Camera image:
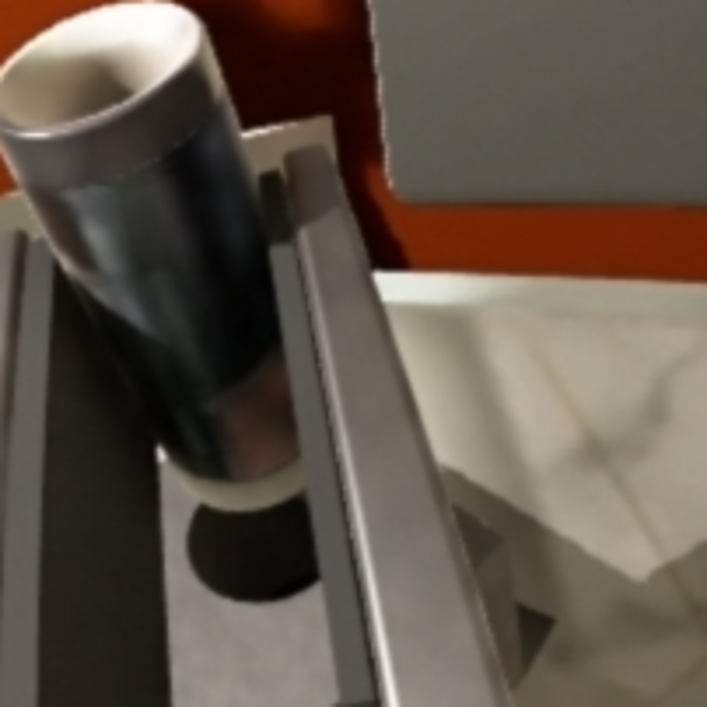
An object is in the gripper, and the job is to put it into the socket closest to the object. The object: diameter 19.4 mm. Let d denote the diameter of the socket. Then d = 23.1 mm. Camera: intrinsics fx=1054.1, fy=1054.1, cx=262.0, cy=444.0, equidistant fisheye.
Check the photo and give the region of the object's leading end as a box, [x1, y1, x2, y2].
[174, 376, 337, 513]
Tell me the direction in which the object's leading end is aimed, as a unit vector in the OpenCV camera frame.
[0.25, 0.59, 0.77]
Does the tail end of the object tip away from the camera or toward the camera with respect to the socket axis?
Toward
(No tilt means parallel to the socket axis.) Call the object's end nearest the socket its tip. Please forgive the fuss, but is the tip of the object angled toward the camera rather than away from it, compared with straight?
No
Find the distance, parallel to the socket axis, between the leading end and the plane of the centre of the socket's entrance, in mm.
22.7 mm
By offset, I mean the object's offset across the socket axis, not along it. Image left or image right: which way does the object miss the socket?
Image right
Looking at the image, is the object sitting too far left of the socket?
No
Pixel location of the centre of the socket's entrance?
(268, 528)
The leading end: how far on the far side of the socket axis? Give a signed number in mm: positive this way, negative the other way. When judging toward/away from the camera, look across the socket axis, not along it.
-5.1
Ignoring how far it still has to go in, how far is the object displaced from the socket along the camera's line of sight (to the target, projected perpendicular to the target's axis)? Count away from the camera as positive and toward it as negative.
-5.1 mm
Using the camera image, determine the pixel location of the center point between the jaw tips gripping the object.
(198, 305)
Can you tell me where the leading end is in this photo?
(254, 441)
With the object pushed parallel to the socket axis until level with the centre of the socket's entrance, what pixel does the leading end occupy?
(300, 548)
